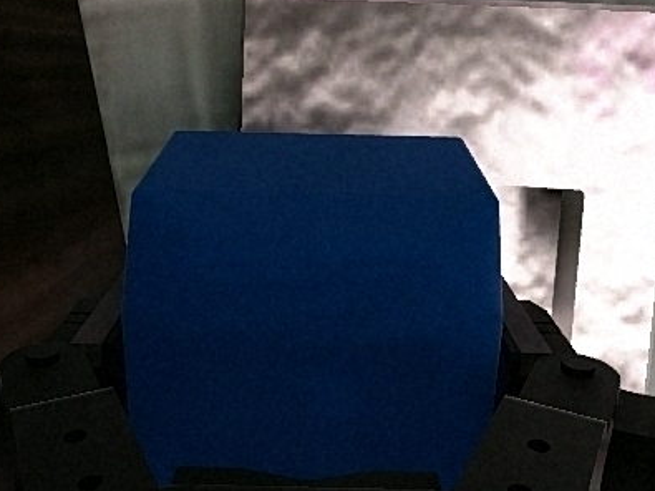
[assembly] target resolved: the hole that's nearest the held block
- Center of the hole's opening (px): [439, 310]
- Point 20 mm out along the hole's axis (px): [446, 339]
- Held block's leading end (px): [315, 265]

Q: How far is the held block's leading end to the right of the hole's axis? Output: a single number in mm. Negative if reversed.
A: -30.2

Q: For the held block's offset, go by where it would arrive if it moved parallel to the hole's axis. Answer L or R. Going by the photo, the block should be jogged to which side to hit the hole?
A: R

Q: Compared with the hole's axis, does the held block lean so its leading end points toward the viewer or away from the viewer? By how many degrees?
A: 12° toward
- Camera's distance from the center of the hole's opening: 19.2 cm
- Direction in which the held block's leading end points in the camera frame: [0.01, -0.32, 0.95]
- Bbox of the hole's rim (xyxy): [304, 173, 585, 445]

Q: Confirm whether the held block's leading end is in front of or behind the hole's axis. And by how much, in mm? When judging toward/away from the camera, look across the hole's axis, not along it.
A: 15.2 mm in front
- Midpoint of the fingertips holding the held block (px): [313, 317]
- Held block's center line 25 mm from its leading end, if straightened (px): [303, 299]
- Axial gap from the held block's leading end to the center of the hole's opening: 17.4 mm
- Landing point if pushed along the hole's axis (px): [321, 247]

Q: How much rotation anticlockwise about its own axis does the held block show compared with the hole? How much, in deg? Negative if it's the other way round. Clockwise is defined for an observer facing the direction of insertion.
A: 1

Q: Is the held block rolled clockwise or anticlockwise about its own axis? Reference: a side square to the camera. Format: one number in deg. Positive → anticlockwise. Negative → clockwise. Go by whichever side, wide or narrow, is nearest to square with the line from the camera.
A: 1
